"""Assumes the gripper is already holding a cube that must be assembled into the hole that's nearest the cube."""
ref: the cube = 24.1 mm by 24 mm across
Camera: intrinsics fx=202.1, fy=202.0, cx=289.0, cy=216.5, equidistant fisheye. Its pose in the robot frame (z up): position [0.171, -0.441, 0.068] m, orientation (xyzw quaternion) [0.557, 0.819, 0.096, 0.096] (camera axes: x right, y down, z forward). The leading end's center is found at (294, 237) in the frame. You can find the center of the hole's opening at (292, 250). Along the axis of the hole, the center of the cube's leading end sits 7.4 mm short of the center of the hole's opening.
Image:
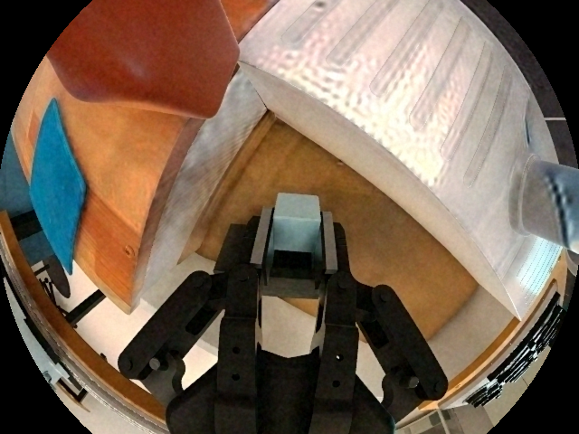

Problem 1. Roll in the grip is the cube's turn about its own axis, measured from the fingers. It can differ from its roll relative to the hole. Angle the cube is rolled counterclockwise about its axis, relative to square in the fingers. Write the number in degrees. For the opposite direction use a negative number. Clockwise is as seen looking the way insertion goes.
0

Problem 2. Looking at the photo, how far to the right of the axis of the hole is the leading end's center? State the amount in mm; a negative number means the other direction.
+0.7

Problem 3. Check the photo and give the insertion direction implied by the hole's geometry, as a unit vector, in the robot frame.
[0.85, 0.28, -0.45]

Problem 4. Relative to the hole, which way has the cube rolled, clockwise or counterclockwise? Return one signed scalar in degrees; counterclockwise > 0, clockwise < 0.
0

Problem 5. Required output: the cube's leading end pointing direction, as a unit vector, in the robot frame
[0.89, 0.26, -0.38]

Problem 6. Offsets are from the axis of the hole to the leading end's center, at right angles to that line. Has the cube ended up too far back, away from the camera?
Yes

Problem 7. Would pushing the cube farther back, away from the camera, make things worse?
Yes

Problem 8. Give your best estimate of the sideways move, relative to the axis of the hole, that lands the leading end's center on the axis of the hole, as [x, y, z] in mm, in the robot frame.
[2.2, 0.0, 4.1]

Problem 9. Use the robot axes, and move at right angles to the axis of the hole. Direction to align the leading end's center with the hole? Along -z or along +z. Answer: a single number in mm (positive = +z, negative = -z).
+4.1
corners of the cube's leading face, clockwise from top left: (277, 223), (313, 226), (314, 253), (272, 250)
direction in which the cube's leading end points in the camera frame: [-0.06, 0.79, 0.61]
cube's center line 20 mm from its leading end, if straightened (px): (295, 212)
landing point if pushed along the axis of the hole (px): (294, 245)
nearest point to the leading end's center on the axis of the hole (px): (293, 243)
